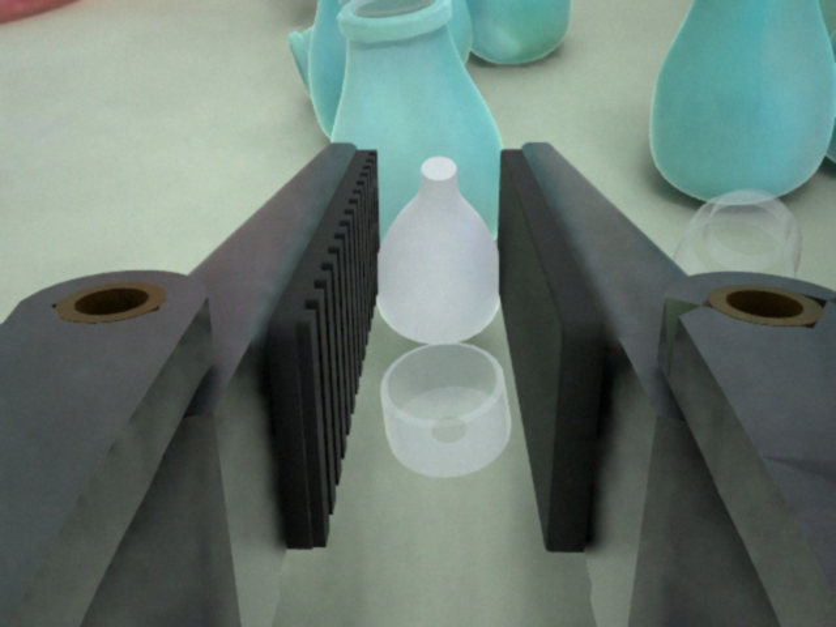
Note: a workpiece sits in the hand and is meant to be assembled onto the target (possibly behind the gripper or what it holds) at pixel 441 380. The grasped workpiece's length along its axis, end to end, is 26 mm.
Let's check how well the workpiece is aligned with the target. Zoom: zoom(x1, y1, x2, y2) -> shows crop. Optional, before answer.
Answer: zoom(260, 40, 750, 530)
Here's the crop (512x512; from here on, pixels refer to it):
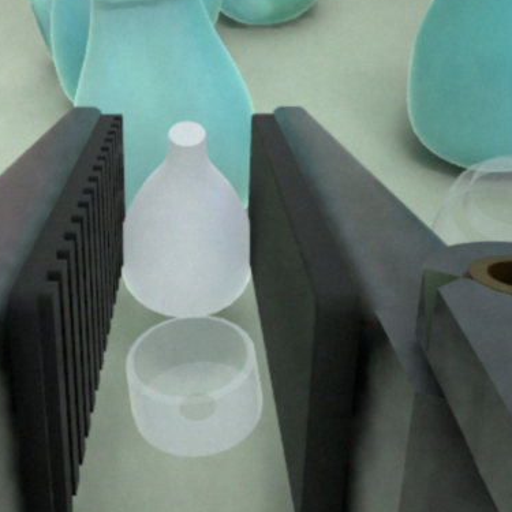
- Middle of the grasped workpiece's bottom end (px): [186, 265]
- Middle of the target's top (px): [189, 355]
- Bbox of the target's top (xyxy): [124, 313, 254, 402]
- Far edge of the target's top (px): [184, 313]
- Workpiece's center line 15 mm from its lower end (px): [187, 195]
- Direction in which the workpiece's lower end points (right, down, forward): [0.01, 0.61, 0.79]
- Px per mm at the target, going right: 6.8
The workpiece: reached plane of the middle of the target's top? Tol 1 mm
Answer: No
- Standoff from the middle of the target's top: 9.0 mm
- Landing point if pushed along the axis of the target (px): [192, 311]
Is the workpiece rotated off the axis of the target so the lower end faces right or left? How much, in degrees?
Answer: 5° left
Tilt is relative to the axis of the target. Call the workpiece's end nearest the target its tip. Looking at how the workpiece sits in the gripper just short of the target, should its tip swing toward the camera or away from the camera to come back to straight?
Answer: Its tip should swing 15° toward the camera.
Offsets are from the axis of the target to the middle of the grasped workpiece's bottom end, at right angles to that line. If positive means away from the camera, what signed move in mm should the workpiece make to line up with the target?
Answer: -9.9 mm
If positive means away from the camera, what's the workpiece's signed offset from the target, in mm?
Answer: +9.9 mm
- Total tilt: 16°
